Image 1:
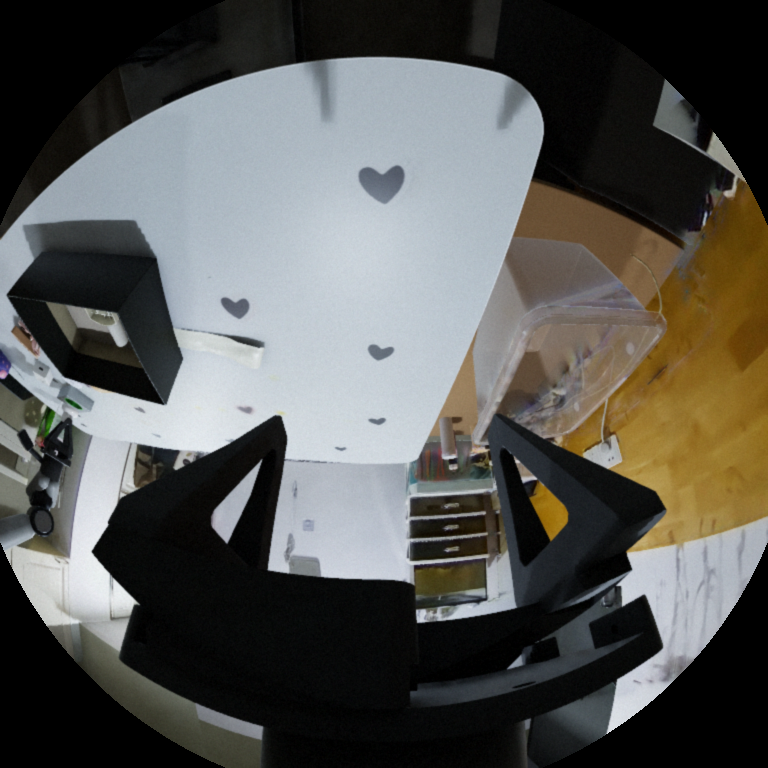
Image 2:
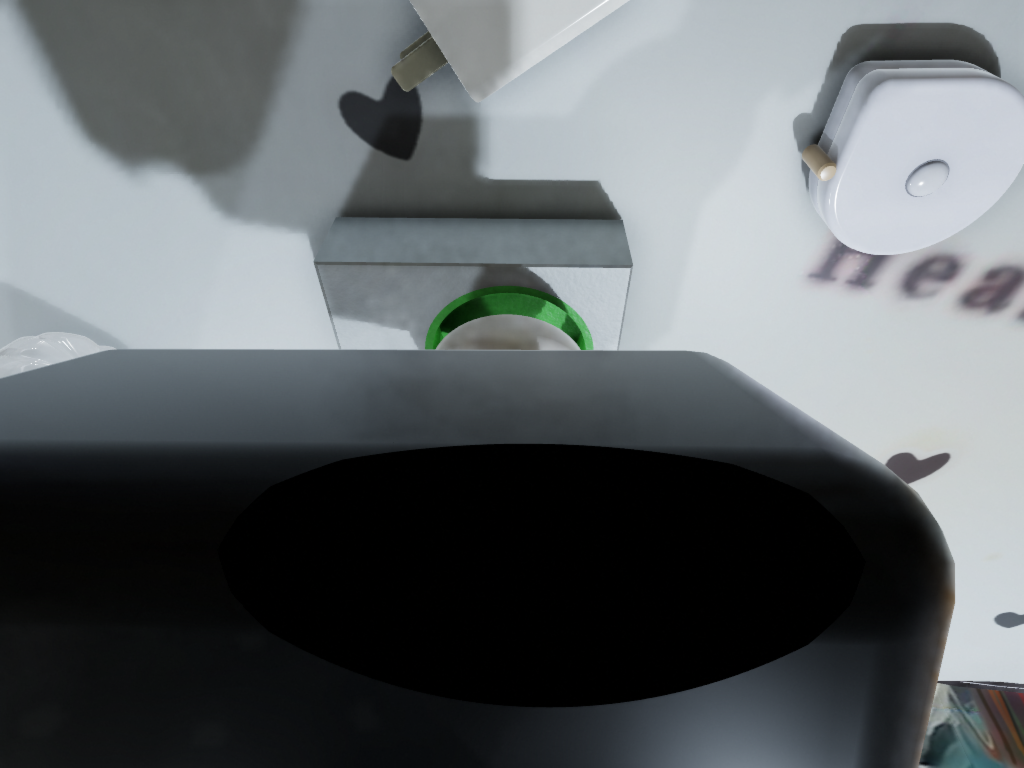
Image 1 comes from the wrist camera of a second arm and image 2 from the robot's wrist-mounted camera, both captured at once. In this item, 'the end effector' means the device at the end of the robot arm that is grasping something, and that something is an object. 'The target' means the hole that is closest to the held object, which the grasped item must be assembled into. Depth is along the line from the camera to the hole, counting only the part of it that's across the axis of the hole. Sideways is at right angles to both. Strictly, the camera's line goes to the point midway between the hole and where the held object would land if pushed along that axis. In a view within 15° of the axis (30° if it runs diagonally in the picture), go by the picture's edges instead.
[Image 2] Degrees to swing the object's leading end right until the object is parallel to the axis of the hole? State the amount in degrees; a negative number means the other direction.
0
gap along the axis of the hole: 1.36 cm
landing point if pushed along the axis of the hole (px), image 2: [510, 348]
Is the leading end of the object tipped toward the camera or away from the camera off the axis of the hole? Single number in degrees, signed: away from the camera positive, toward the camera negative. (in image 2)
+1
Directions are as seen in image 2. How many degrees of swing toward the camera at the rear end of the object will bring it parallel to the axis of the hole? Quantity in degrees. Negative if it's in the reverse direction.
-1
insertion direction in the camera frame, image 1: [-0.01, -0.85, 0.53]
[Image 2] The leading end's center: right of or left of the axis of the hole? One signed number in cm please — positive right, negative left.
+0.02
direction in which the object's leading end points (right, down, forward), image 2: [0.03, -0.69, 0.72]
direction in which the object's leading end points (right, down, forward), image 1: [-0.01, -0.84, 0.54]
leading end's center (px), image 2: [508, 376]
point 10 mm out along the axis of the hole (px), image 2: [508, 376]
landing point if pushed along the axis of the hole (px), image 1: [72, 403]
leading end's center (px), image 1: [70, 408]
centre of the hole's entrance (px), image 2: [509, 355]
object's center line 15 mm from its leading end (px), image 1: [68, 414]
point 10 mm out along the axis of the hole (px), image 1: [72, 407]
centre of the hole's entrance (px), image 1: [73, 404]
